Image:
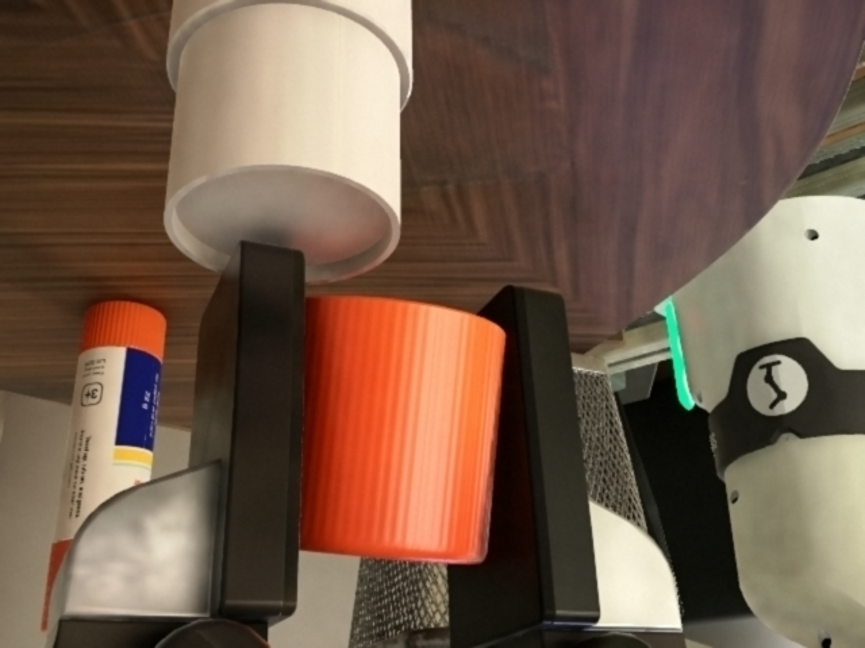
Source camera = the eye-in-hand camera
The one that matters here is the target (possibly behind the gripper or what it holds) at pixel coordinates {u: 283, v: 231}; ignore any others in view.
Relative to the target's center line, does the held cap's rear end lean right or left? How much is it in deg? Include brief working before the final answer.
Leading end at (387, 324)
20 mm back along its center line: (369, 502)
If it were straight, that would be at (388, 496)
The difference has a component of 16.7 px left
At about 9.35 px/mm, that's 16.7 / 9.35 = 1.8 mm
Its rear end leans asin(1.8 / 20) = 5° that way, so its leading end points right
=> left, 5°
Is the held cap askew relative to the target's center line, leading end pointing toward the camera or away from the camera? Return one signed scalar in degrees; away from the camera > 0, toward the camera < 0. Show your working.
If it were straight, the held cap would be seen about 65° from end-on
It's seen about 79° from end-on
Its rear end leans 79 - 65 = 14° away from the camera, so its leading end points toward the camera
=> -14
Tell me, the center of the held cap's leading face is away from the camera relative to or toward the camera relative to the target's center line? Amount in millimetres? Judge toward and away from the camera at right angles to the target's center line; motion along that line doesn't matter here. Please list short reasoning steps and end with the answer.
Leading end at (387, 324), target at (283, 231)
Gap along the axis ≈ 3.8 mm
Pushed straight on, it lands at (387, 294)
Its miss has a component of 60.4 px away from the camera
Scale that way ≈ 4.46 px/mm
Offset = 60.4 / 4.46 = 13.5 mm
=> away, 13.5 mm
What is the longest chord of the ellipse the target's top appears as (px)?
236 px
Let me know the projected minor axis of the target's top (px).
120 px
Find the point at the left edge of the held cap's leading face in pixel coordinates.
(269, 311)
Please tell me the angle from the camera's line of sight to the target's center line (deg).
59°
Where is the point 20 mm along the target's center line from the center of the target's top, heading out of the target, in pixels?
(274, 416)
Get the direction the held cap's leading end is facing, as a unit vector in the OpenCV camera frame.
[0.09, -0.98, 0.20]
